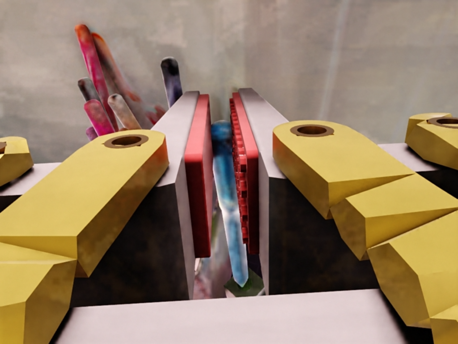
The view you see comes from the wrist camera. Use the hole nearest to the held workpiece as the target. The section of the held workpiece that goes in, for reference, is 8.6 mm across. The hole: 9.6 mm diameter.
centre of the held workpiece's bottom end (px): (242, 285)
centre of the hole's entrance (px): (244, 283)
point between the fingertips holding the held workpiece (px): (220, 127)
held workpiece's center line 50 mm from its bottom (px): (237, 247)
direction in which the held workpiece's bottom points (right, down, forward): [0.08, 0.65, 0.76]
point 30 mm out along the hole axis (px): (241, 263)
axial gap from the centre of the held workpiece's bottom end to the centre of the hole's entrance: 7.1 mm
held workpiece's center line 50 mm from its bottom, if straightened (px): (236, 248)
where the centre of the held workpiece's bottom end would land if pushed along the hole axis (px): (242, 290)

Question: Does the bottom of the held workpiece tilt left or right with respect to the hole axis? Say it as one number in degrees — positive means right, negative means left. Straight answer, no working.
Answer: -1

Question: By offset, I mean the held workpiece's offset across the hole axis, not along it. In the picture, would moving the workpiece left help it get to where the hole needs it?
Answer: No

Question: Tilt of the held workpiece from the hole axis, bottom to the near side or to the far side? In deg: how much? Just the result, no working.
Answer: near side, 1°

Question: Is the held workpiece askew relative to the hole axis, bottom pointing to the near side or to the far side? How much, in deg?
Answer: near side, 1°

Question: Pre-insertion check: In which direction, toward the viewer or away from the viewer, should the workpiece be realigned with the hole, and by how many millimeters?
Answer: Away from the viewer, 4.1 mm

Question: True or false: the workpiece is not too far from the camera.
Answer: True

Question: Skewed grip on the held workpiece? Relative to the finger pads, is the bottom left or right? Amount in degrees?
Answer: right, 3°
